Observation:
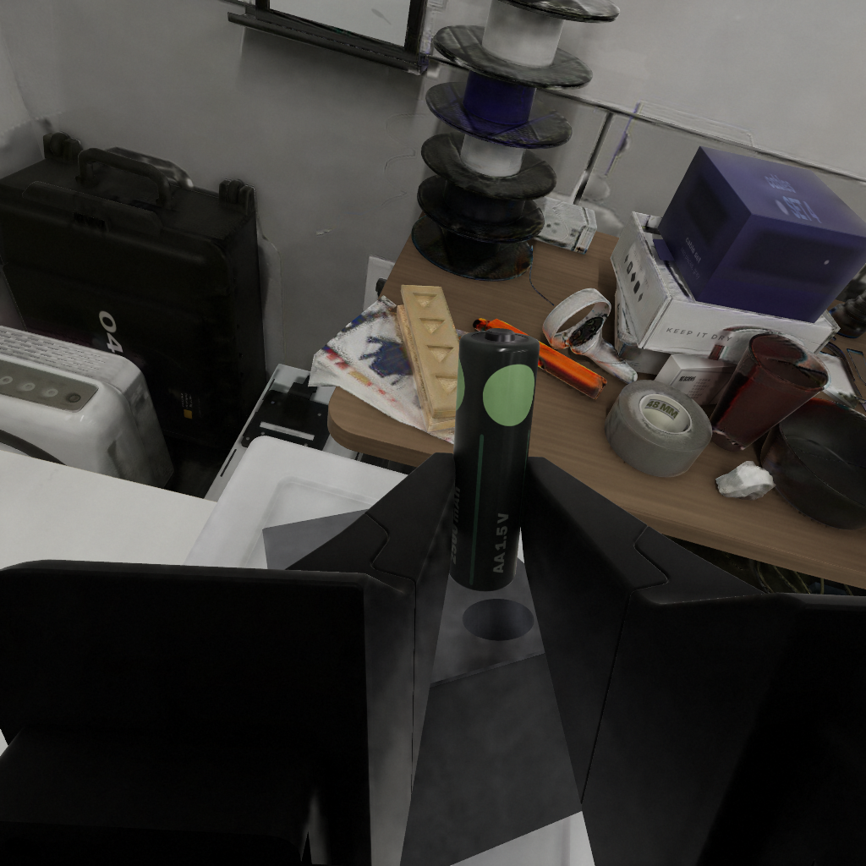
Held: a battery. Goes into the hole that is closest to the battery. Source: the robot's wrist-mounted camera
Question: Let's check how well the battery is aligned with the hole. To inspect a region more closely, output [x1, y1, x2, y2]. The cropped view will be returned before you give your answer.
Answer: [300, 310, 670, 680]
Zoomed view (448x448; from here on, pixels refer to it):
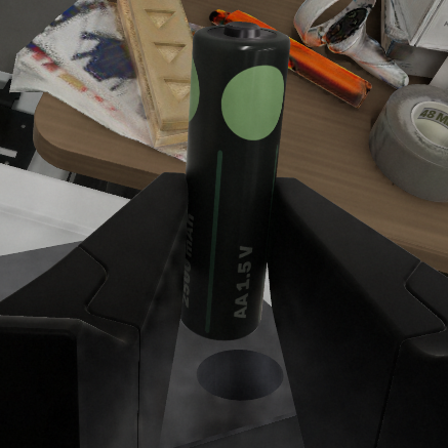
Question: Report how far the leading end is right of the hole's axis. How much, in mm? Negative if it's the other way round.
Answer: -3
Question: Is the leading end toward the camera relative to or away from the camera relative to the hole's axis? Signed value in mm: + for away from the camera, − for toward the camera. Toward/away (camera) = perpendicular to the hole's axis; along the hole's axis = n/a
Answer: 2
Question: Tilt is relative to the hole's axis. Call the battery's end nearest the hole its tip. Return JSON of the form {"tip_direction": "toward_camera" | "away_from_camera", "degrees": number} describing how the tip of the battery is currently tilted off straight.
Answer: {"tip_direction": "away_from_camera", "degrees": 6}
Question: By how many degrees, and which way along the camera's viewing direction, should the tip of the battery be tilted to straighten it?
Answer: 6° toward the camera
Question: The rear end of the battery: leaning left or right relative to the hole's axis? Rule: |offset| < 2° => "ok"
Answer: right
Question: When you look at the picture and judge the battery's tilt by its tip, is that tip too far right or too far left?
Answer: The tip is too far left.
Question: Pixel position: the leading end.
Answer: (219, 317)
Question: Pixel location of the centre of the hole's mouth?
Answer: (239, 373)
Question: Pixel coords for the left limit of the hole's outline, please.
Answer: (196, 373)
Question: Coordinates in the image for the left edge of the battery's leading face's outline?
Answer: (178, 314)
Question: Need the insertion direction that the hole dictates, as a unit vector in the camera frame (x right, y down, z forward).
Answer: [0.05, 0.96, 0.26]
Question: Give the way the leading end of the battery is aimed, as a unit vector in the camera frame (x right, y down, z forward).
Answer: [-0.03, 0.93, 0.37]
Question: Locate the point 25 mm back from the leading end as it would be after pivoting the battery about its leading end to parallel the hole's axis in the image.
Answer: (214, 179)
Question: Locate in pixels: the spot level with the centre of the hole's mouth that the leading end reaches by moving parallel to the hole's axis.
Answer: (221, 367)
